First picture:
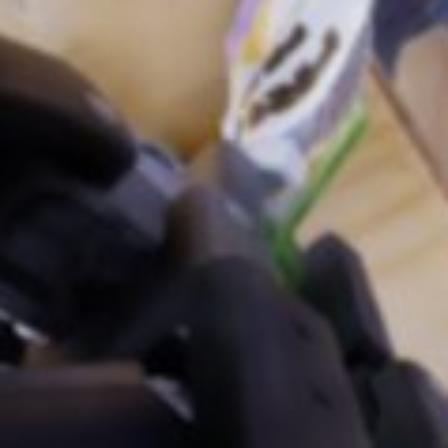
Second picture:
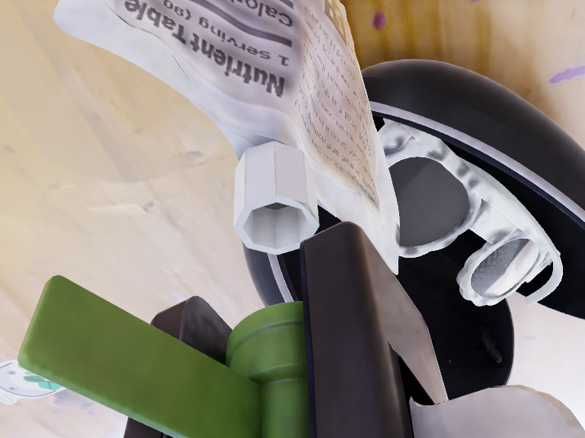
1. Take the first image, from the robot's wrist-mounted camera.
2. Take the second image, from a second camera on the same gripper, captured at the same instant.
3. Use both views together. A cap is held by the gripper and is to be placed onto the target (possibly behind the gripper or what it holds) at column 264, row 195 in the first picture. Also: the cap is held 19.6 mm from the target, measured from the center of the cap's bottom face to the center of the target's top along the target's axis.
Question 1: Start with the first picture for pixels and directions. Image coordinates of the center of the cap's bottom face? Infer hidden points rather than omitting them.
[241, 262]
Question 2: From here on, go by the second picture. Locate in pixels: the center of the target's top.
[276, 226]
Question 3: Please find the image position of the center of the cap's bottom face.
[299, 345]
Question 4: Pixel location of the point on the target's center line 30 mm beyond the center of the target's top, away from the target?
[286, 418]
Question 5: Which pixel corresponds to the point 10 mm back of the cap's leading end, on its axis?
[300, 417]
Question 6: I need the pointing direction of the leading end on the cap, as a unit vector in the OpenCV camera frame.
[0.00, -0.67, 0.74]
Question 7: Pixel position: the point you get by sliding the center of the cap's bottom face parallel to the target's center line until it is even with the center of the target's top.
[291, 232]
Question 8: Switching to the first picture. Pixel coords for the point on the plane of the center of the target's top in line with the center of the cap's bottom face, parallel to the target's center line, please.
[259, 208]
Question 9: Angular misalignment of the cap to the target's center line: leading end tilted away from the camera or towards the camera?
away
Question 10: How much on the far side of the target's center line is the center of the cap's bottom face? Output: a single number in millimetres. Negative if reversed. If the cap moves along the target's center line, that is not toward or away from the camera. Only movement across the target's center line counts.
+3
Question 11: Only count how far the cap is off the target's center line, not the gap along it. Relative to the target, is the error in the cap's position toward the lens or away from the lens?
Away from the lens
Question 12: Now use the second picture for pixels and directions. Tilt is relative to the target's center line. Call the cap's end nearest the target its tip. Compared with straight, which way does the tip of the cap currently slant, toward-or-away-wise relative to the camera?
Away from the camera
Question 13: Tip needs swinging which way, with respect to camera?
Toward the camera.
